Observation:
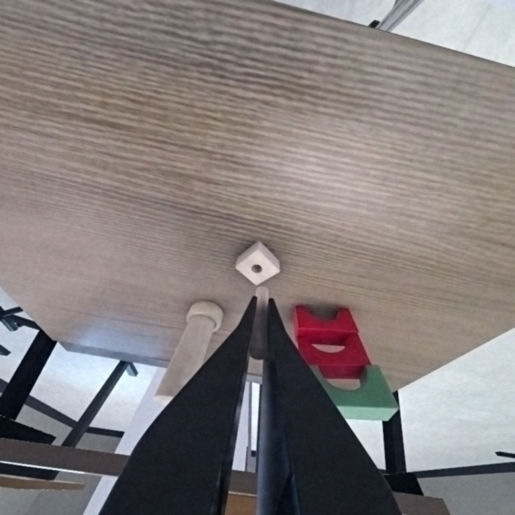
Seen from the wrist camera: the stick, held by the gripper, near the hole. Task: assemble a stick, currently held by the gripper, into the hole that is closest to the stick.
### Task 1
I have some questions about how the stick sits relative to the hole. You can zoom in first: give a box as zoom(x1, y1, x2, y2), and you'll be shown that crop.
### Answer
zoom(230, 240, 330, 340)
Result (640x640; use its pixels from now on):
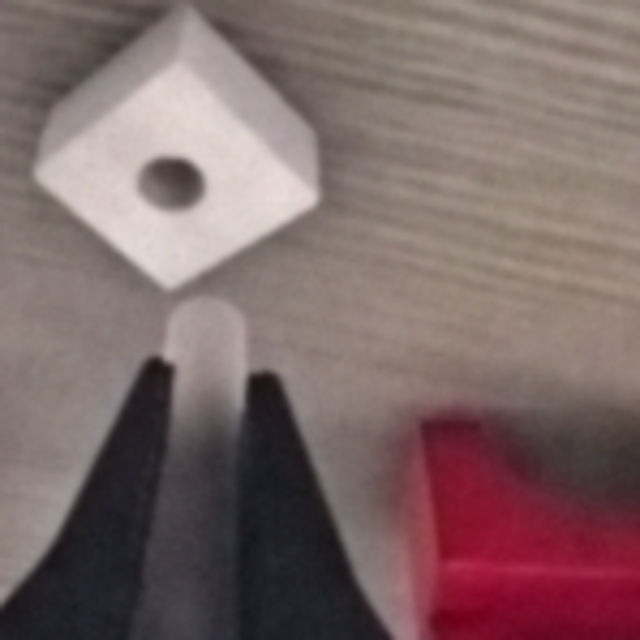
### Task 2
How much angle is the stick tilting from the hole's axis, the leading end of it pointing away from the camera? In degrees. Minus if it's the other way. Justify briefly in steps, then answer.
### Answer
If it were straight, the stick would be seen about 46° from end-on
It's seen about 38° from end-on
Its rear end leans 46 - 38 = 8° toward the camera, so its leading end points away from the camera
So: 8
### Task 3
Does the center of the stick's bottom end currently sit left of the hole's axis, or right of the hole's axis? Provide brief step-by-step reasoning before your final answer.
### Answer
Leading end at (207, 326), hole at (170, 186)
Gap along the axis ≈ 28.0 mm
Pushed straight in, it lands at (217, 177)
Its miss has a component of 46.0 px right
Scale that way ≈ 7.23 px/mm
Offset = 46.0 / 7.23 = 6.4 mm
So: Right
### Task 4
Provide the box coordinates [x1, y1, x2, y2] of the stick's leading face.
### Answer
[168, 294, 246, 357]
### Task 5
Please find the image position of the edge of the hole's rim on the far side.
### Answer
(168, 212)
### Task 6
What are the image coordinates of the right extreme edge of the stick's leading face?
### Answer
(246, 330)
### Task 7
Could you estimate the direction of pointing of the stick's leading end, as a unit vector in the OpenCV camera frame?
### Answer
[0.07, -0.45, 0.89]
